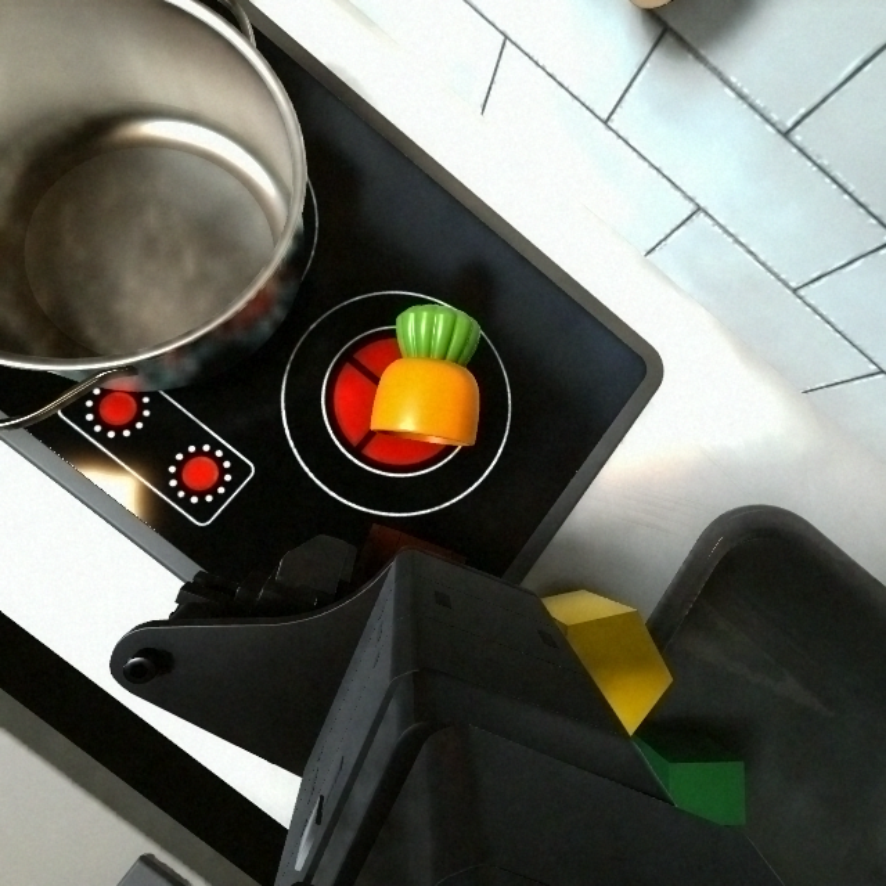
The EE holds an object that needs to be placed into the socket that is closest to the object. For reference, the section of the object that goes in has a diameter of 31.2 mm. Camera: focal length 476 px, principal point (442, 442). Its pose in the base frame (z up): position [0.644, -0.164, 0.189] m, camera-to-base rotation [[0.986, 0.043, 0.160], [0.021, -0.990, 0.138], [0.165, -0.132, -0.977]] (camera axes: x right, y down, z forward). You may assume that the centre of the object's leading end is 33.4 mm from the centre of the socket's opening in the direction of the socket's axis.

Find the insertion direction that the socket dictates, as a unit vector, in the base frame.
[0.11, 0.99, 0.10]
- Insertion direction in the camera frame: [0.14, -0.99, 0.06]
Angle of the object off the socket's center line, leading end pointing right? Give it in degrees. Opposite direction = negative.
13
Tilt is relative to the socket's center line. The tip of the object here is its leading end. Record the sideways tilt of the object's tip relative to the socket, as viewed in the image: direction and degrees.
Right, 13°
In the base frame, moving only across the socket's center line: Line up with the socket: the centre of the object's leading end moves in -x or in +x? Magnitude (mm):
-x, 2 mm
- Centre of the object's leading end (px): (420, 540)
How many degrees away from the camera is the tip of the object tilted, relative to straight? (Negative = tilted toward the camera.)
10°
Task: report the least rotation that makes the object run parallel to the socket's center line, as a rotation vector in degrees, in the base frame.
[8, -2, 14]
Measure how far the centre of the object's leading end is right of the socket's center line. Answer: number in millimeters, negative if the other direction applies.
4
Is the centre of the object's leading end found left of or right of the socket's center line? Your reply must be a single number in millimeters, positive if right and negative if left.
4
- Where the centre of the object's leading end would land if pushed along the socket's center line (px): (435, 437)
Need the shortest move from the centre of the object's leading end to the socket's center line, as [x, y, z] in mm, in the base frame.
[-2.5, 1.8, -15.3]
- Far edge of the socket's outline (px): (422, 440)
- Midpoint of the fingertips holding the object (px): (398, 597)
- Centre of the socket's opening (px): (422, 437)
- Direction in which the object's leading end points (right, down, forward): [0.35, -0.91, 0.24]
